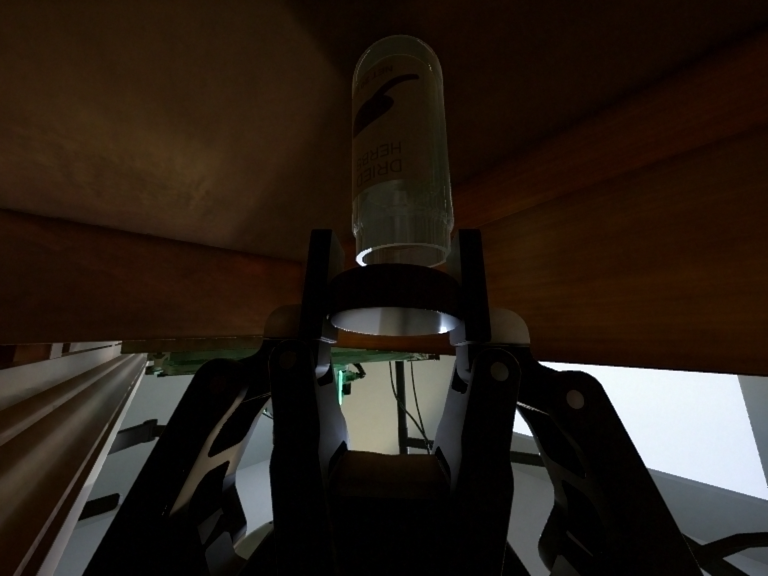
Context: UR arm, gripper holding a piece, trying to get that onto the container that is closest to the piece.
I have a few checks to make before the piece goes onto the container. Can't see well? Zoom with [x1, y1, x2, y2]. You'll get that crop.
[260, 120, 520, 380]
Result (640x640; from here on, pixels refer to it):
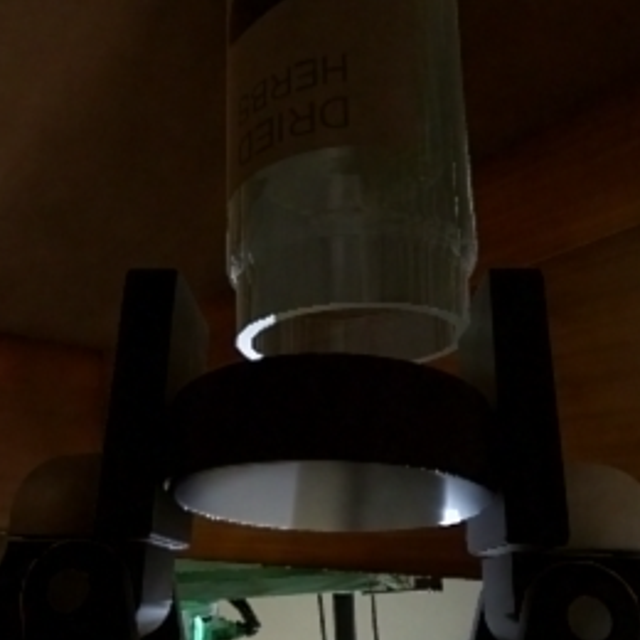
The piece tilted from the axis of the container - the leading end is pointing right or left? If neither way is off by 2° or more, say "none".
Right
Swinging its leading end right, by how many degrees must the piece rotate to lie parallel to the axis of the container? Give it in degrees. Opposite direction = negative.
-3
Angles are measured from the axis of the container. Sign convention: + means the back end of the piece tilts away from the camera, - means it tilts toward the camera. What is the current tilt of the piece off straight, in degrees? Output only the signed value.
-11
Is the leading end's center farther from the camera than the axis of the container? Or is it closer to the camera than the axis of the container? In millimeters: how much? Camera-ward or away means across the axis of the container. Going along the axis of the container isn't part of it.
Closer, 12.3 mm
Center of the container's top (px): (353, 344)
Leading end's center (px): (329, 421)
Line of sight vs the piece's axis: 70°
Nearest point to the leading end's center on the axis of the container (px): (357, 431)
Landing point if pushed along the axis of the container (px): (326, 321)
